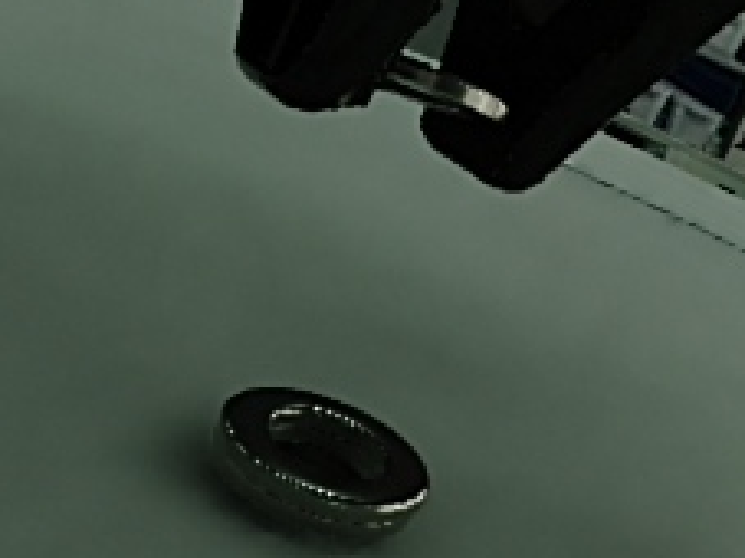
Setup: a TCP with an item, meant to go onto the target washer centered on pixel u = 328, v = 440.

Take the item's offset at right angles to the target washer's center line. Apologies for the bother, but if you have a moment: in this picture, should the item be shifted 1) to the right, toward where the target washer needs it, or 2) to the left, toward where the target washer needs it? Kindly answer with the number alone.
1
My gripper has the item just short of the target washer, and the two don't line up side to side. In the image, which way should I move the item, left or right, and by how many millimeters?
Right, 5.8 mm
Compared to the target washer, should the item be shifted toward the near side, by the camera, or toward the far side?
Toward the near side, 9.4 mm.
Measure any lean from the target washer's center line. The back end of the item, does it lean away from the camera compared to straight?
Yes
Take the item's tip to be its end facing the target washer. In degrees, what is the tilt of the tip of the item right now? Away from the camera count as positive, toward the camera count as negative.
-9°
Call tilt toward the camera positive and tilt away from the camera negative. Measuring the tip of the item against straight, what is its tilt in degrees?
+9°
